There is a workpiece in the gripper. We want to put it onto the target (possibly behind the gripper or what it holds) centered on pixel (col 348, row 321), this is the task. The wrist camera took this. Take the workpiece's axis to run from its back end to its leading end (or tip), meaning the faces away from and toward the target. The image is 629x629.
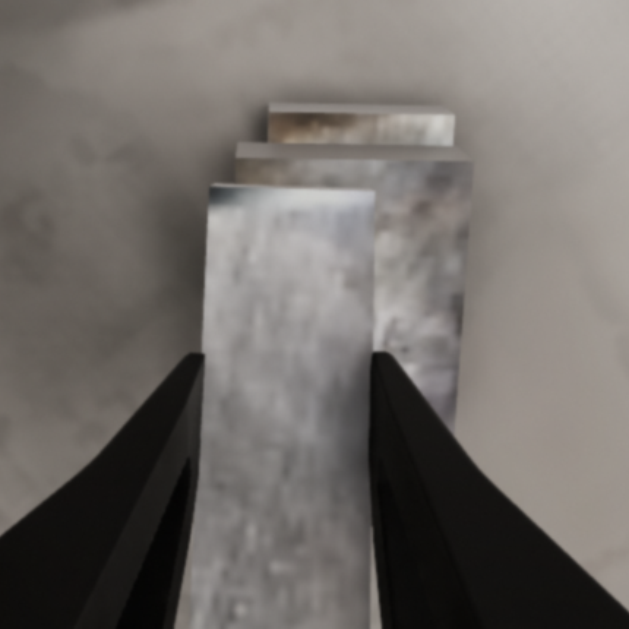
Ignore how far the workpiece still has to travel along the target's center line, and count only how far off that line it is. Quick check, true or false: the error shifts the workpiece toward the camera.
True
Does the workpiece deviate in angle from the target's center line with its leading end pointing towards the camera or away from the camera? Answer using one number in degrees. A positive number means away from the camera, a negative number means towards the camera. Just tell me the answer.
16
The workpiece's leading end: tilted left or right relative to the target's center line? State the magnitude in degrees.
right, 1°
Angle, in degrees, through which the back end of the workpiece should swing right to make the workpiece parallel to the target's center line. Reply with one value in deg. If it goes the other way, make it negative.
1
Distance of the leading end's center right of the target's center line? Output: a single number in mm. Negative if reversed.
-14.2
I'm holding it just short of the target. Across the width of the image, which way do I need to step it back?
To the right.
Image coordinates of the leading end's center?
(286, 398)
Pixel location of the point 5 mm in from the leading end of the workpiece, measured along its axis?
(285, 410)
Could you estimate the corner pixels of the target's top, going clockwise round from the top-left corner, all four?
(233, 156), (476, 160), (453, 472), (229, 473)
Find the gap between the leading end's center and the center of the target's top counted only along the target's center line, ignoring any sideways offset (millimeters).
25.5 mm
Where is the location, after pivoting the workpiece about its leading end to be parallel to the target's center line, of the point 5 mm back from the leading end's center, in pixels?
(287, 418)
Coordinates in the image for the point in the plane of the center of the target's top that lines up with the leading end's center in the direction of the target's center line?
(282, 319)
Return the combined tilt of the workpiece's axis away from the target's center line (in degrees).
16°
